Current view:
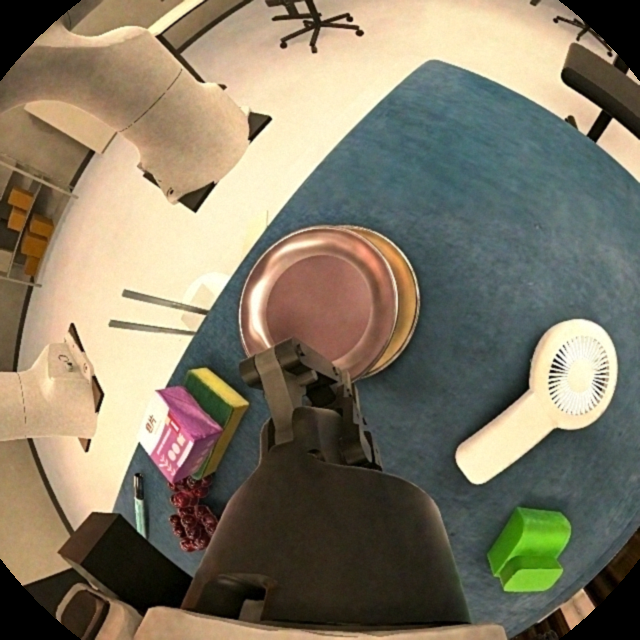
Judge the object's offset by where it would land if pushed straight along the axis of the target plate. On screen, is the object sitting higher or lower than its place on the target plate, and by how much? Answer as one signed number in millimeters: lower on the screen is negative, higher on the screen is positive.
-7.8 mm
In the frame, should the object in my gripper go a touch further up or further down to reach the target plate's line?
up
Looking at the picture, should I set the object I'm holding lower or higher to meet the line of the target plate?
higher
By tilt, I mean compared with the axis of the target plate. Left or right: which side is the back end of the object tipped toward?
Left
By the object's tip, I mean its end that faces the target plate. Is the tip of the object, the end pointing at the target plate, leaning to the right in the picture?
Yes
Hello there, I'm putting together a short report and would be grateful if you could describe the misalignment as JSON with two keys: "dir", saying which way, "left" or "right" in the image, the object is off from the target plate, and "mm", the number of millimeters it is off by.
{"dir": "left", "mm": 16.2}
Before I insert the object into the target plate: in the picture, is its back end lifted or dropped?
Lifted
